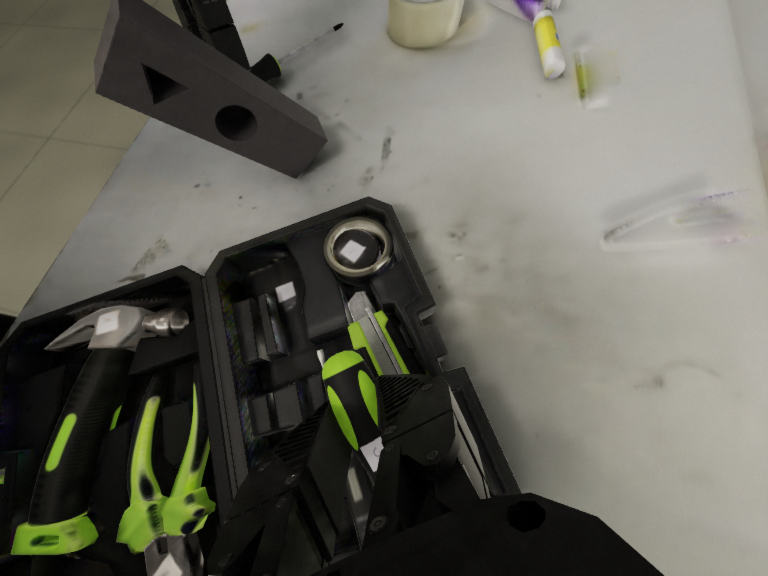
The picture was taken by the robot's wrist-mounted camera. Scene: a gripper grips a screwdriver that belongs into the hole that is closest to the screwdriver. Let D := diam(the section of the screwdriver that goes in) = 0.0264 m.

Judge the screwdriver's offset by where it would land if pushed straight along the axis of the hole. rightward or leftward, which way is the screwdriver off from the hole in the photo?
rightward

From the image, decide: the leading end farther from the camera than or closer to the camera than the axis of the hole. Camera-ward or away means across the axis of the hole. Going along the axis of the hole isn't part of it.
closer

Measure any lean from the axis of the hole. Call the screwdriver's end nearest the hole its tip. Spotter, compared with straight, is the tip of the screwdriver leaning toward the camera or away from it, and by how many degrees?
Toward the camera, 10.3°

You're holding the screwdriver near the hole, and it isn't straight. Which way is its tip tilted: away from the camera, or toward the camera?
toward

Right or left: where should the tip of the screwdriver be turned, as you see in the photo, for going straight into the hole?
right

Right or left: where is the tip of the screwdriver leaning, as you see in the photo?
left

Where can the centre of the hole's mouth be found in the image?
(237, 124)

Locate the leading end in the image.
(336, 353)

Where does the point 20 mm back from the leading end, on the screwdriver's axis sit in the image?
(351, 388)

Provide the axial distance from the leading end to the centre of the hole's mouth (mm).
194.8

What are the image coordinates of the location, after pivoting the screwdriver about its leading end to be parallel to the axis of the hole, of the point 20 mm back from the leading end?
(348, 389)

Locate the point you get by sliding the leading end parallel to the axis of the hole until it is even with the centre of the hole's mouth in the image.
(257, 117)

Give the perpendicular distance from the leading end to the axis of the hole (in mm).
16.0

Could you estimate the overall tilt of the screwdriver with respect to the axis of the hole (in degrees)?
11.6
